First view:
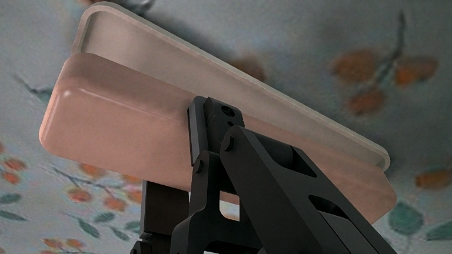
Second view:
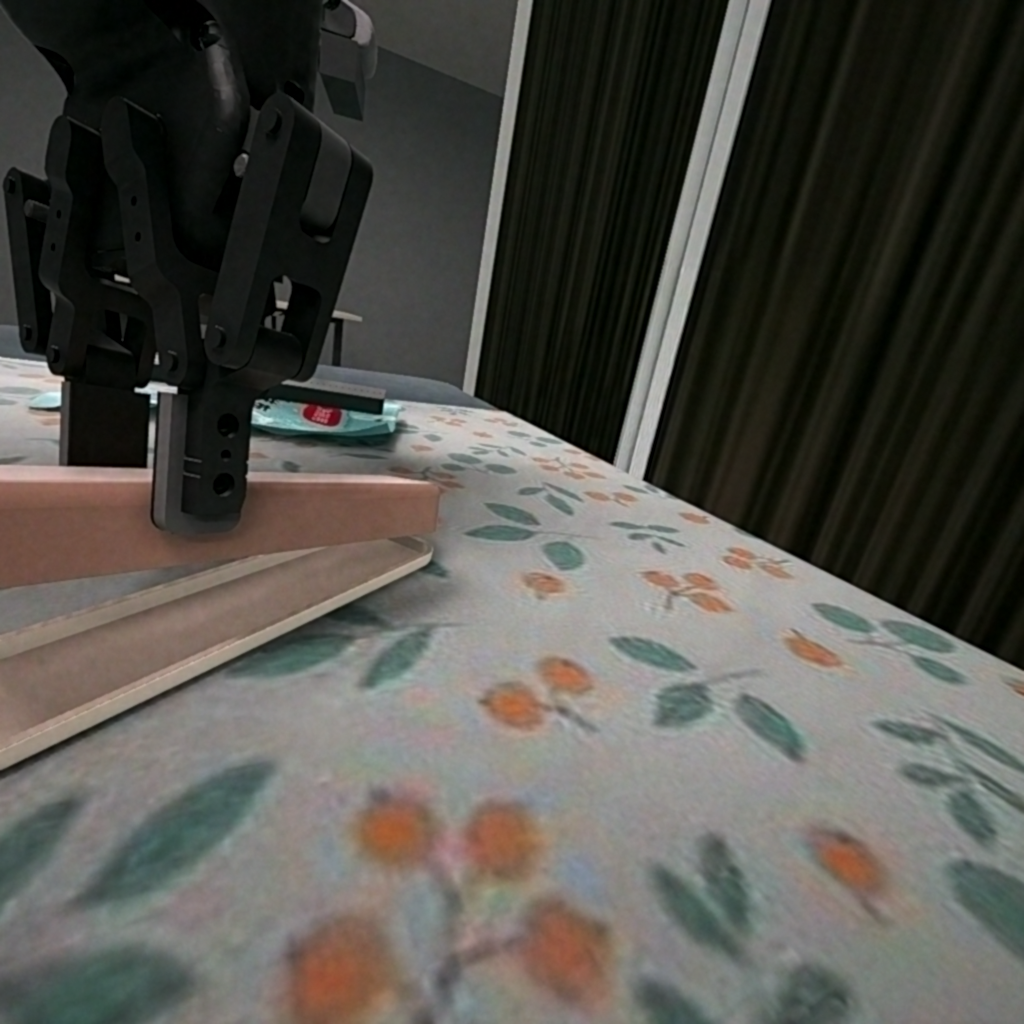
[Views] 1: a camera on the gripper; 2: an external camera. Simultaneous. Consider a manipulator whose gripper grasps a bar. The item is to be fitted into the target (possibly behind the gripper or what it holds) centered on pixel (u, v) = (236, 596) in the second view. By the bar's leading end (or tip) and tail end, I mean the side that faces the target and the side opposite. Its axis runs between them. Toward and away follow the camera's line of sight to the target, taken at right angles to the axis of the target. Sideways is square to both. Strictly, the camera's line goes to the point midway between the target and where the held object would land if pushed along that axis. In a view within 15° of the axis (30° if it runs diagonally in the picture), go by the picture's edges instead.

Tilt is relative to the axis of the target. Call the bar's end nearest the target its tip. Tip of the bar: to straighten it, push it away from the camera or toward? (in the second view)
Away
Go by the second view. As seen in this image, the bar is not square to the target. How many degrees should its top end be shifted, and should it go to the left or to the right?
3 degrees, to the left
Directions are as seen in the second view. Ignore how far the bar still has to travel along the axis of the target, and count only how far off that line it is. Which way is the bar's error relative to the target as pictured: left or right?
Right
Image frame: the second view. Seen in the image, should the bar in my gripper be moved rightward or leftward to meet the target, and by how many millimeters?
Leftward, 2.8 mm
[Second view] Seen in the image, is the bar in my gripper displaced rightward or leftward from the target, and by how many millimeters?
Rightward, 2.8 mm
